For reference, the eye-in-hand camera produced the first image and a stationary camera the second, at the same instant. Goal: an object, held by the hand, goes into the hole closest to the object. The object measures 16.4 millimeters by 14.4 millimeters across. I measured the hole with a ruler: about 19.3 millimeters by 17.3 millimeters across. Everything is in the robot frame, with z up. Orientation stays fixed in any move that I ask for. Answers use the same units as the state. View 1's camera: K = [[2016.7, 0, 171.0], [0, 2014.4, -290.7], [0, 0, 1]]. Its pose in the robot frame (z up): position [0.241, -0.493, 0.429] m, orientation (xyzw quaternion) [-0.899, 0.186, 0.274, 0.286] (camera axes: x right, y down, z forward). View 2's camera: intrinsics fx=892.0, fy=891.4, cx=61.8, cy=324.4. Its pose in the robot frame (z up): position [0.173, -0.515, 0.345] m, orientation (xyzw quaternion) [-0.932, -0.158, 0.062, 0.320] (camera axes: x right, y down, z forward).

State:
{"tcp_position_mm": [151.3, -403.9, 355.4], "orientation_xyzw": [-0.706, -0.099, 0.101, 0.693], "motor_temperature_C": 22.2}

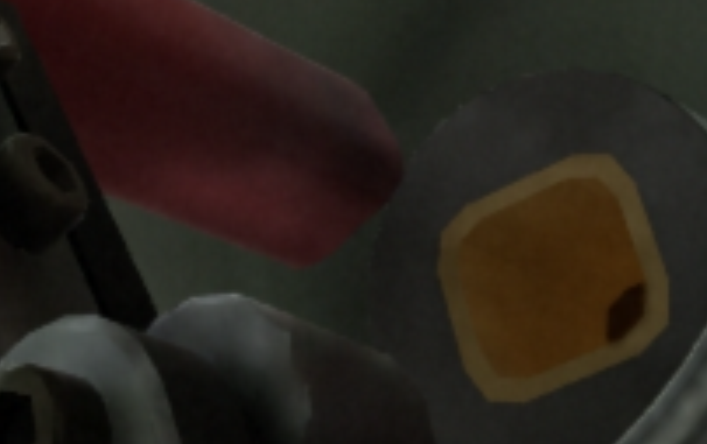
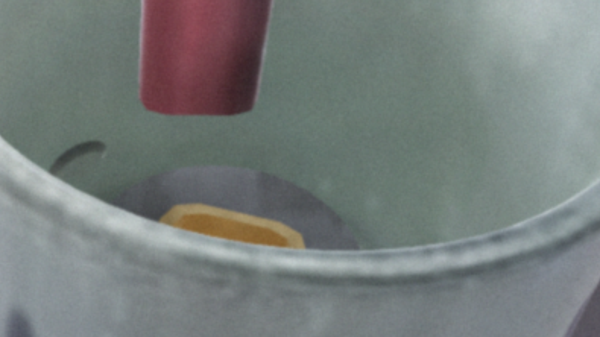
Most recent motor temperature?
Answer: 22.2 C

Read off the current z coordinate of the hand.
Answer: 355.4
